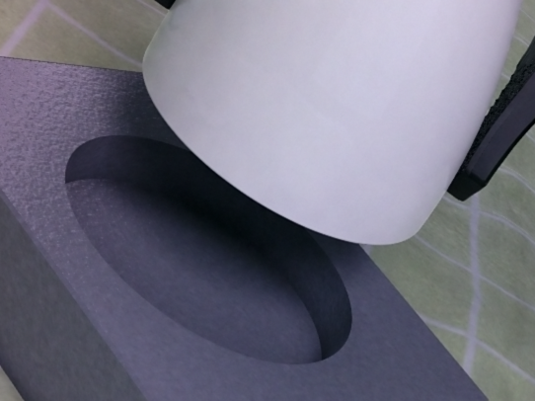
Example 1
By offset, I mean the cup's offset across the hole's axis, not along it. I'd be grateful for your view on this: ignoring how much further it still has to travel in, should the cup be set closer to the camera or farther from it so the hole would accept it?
closer
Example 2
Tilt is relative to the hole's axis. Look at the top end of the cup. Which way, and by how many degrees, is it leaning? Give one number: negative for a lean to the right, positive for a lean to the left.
+2°
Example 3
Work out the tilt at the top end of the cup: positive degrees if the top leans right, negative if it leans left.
-2°
